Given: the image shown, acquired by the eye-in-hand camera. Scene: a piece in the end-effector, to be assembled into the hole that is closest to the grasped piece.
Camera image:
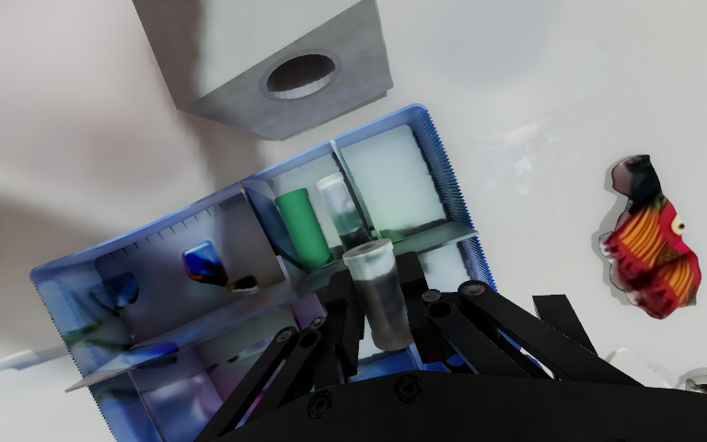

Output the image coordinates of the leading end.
(366, 247)

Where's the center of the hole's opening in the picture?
(301, 79)

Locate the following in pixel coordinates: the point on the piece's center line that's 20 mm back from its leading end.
(383, 296)

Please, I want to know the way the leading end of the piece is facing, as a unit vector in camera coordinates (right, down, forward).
[-0.34, -0.94, -0.07]

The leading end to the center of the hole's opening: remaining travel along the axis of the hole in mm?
61.5 mm

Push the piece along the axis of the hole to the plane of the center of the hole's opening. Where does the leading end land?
(306, 86)

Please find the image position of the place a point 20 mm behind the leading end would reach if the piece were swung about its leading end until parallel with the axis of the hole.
(384, 296)

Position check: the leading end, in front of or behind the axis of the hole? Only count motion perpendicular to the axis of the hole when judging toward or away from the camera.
behind

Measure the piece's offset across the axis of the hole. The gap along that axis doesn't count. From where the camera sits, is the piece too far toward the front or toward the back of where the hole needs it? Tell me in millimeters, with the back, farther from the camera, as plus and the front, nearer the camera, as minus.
+5.5 mm

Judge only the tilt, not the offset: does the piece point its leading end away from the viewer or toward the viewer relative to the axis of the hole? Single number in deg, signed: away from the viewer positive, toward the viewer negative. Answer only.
0
